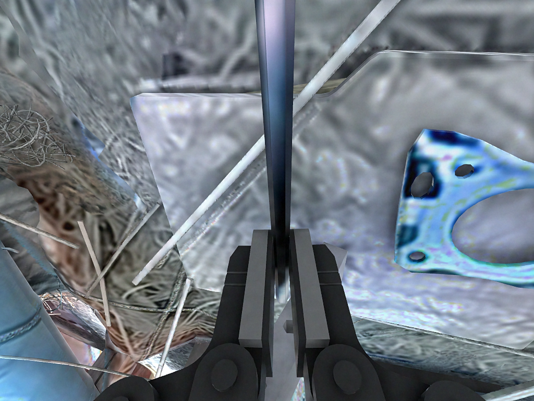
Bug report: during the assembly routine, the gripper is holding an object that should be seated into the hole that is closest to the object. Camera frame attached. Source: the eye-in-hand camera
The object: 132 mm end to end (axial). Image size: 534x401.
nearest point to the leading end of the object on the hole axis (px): (290, 312)
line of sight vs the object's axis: 21°
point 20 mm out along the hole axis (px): (290, 304)
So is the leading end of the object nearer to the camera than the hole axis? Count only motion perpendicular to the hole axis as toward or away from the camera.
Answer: no
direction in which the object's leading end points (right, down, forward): [0.06, 0.69, 0.73]
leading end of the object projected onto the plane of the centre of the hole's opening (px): (282, 312)
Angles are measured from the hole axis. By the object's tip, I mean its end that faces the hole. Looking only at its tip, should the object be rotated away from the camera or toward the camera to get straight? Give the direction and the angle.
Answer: Toward the camera, 10°
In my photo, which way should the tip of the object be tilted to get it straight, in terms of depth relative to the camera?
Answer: Toward the camera
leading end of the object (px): (282, 298)
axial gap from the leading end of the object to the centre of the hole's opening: 12.9 mm
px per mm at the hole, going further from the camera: 2.1
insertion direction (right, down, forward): [0.06, 0.80, 0.60]
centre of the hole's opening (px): (290, 326)
